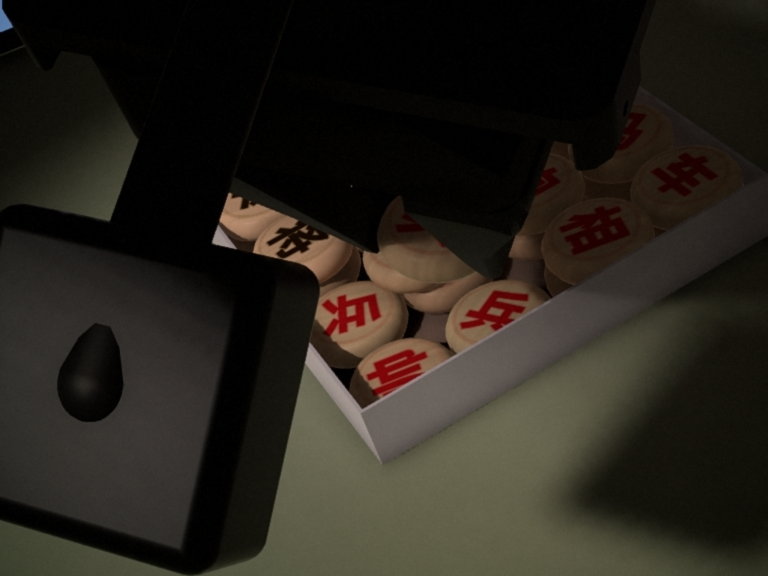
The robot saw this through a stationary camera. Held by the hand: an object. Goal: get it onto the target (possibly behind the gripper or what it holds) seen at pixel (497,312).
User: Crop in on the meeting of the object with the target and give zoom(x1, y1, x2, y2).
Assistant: zoom(290, 130, 670, 510)
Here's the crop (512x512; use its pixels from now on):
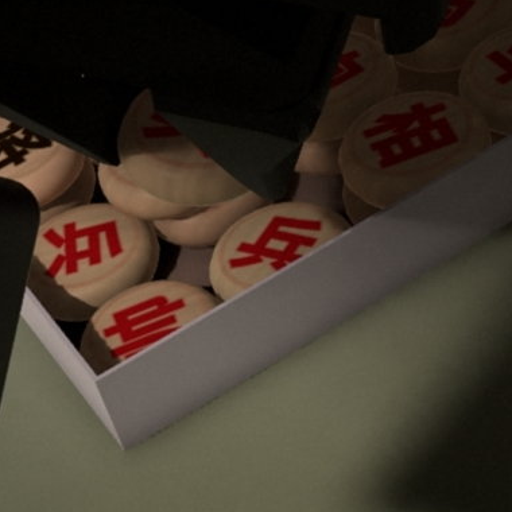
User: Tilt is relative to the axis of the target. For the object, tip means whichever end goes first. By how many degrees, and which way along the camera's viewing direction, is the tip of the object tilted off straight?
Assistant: 6.5° away from the camera
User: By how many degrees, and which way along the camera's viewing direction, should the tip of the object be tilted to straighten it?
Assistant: 6.5° toward the camera
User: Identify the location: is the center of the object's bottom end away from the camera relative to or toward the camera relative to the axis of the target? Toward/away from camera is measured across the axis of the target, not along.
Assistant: Toward
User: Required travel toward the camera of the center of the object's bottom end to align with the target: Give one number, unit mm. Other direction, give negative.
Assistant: -12.2
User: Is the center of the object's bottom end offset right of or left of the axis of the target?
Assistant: Left
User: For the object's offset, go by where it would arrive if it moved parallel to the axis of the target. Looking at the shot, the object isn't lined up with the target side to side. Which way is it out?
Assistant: Left
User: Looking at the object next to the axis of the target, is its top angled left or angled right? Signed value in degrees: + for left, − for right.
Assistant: -10.7
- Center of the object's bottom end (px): [202, 156]
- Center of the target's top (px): [278, 245]
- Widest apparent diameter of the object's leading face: 157 px
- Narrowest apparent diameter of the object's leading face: 108 px
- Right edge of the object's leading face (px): [279, 141]
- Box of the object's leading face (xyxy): [124, 103, 280, 211]
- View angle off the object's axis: 46.5°
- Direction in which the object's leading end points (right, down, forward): [0.08, 0.70, 0.71]
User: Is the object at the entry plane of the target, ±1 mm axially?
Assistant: No
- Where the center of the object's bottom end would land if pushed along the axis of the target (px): [254, 303]
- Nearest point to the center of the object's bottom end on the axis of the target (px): [230, 98]
